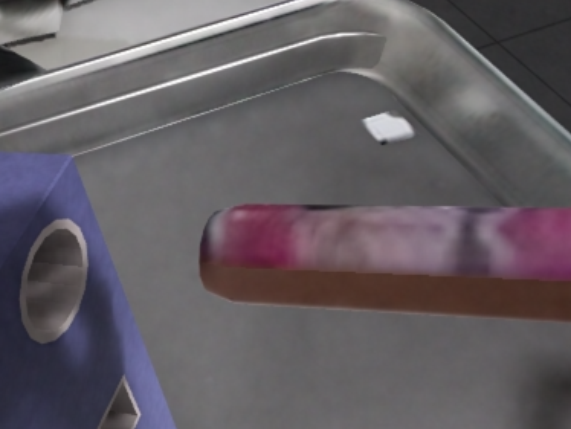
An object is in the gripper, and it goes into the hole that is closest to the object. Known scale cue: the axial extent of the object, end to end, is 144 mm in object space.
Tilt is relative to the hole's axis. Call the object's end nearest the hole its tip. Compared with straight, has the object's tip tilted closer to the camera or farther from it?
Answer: Closer to the camera.

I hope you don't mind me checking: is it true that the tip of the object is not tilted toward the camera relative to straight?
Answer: No

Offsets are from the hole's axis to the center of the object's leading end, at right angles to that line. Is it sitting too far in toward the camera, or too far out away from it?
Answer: Too far out away from it

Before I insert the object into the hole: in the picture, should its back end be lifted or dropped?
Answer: Dropped

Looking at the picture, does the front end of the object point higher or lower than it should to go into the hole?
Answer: lower

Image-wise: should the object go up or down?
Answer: Down
